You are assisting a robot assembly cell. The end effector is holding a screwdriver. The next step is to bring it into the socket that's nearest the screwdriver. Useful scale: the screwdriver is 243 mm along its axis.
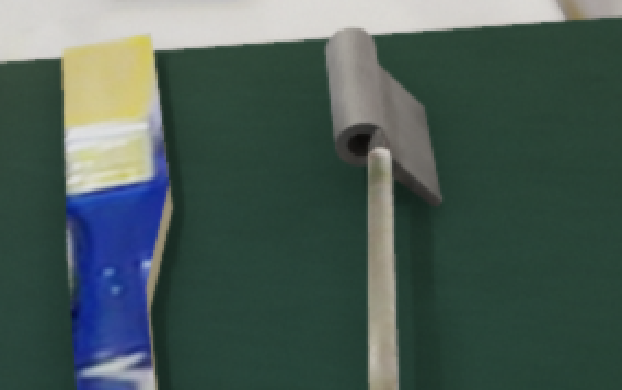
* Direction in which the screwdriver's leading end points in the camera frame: [0.05, -0.78, 0.63]

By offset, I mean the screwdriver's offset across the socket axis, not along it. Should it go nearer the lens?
No

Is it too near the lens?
Yes
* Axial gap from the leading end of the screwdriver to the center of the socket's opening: 2.6 mm
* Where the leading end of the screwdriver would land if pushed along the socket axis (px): (378, 125)
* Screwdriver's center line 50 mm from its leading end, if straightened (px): (398, 269)

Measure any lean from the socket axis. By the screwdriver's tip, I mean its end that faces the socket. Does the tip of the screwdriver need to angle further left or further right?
Further left
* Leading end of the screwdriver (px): (379, 131)

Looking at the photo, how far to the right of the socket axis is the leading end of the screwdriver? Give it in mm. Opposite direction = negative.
4.7

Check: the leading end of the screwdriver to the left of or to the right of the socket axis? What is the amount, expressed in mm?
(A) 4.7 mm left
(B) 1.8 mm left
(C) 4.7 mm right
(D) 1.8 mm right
C
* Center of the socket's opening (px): (362, 144)
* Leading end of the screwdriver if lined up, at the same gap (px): (363, 151)
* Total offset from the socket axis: 7.2 mm
